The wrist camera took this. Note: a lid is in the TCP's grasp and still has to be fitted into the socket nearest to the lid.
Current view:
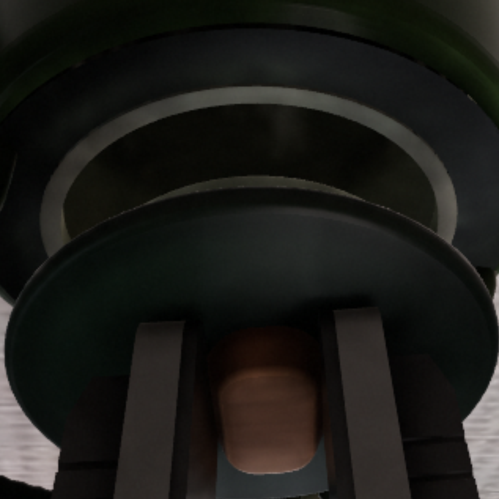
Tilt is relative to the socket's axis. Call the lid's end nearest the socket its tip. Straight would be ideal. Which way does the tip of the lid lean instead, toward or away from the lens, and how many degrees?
Away from the lens, 7°

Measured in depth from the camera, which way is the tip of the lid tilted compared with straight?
Away from the camera
